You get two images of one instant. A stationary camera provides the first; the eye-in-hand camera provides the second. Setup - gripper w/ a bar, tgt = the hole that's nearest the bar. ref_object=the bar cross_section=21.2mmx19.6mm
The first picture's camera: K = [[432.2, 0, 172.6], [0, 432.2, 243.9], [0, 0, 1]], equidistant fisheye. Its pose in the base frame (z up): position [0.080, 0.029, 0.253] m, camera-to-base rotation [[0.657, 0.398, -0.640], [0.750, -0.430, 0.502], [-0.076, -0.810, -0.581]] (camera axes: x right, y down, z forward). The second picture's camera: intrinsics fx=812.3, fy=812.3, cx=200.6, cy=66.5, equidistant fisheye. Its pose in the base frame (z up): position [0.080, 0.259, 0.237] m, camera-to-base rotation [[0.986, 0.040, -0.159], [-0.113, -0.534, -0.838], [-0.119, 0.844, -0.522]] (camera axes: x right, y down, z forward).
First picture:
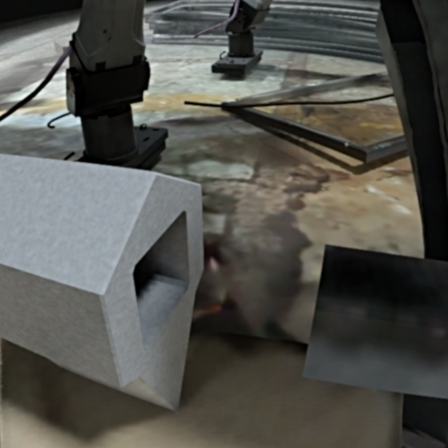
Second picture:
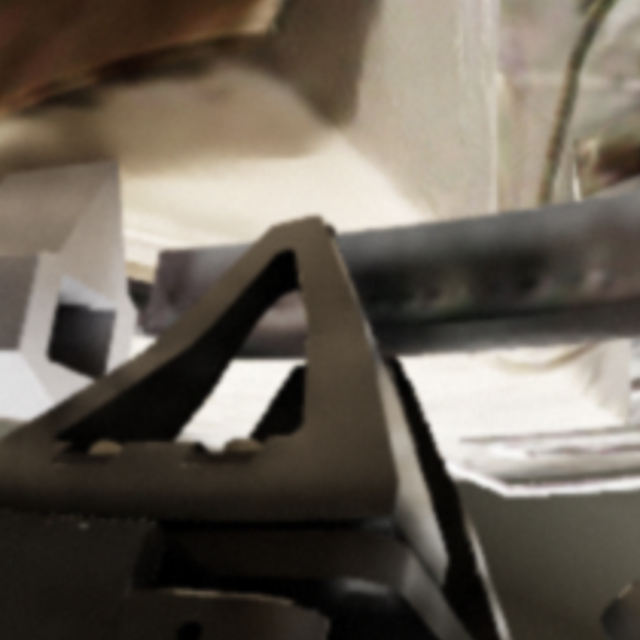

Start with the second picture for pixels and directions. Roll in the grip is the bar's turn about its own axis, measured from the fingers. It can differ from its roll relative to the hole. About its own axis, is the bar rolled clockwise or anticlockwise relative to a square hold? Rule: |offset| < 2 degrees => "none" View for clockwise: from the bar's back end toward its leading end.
anticlockwise
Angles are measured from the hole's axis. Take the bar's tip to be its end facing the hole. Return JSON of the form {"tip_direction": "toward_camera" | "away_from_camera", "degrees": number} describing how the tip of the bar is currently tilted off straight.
{"tip_direction": "away_from_camera", "degrees": 4}
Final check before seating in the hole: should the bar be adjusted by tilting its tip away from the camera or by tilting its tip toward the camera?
It should be adjusted by tilting its tip 4° toward the camera.
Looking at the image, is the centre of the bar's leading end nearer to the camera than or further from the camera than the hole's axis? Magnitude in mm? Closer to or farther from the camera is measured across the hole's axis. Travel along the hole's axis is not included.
nearer, 4.2 mm
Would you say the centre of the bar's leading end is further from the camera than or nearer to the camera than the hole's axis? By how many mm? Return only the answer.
nearer, 4.2 mm
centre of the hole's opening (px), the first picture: [165, 278]
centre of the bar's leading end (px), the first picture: [315, 309]
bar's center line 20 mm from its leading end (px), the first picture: [409, 324]
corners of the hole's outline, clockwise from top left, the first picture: [186, 207], [189, 286], [144, 352], [131, 268]
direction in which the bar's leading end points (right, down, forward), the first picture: [-0.93, -0.14, 0.35]
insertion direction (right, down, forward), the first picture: [-0.90, -0.19, 0.39]
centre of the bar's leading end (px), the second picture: [179, 306]
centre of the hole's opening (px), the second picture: [83, 330]
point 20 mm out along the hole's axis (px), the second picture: [151, 330]
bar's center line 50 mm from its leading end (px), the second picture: [393, 294]
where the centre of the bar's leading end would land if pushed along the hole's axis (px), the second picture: [72, 308]
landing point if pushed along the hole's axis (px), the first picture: [178, 277]
